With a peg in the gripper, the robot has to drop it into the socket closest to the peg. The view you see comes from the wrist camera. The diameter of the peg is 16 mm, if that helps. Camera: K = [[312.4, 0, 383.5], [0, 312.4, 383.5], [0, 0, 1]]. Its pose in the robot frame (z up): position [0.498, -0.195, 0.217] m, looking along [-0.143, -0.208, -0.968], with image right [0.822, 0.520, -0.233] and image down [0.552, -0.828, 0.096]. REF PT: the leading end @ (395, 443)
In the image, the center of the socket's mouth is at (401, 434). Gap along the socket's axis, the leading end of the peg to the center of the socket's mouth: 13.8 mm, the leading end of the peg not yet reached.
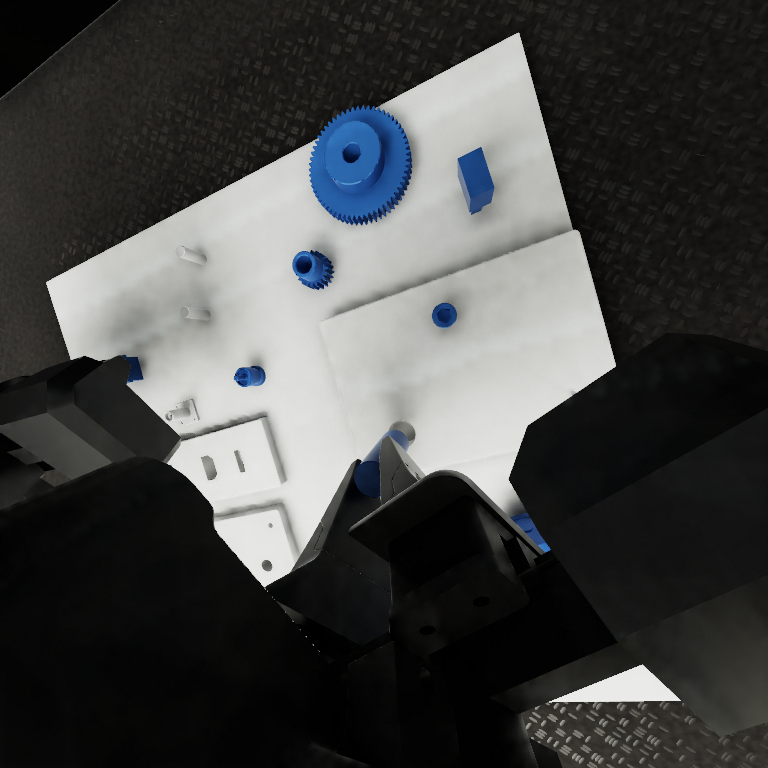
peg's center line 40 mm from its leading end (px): (377, 471)
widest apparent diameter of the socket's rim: 28 px
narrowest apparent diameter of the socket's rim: 26 px
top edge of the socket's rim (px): (401, 420)
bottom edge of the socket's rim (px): (401, 447)
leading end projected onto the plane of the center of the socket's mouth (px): (399, 437)
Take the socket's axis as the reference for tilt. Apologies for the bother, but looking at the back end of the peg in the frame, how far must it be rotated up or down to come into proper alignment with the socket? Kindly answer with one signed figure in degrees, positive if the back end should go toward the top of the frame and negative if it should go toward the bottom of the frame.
+2°
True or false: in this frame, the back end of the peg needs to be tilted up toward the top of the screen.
True
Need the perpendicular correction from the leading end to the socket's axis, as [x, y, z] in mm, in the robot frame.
[0.1, 2.2, 0.0]
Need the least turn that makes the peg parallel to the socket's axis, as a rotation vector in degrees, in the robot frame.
[-1, -1, 0]
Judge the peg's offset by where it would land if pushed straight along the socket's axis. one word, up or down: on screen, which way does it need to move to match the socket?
up
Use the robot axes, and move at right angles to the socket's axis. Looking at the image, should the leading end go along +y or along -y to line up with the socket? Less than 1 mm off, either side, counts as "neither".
+y
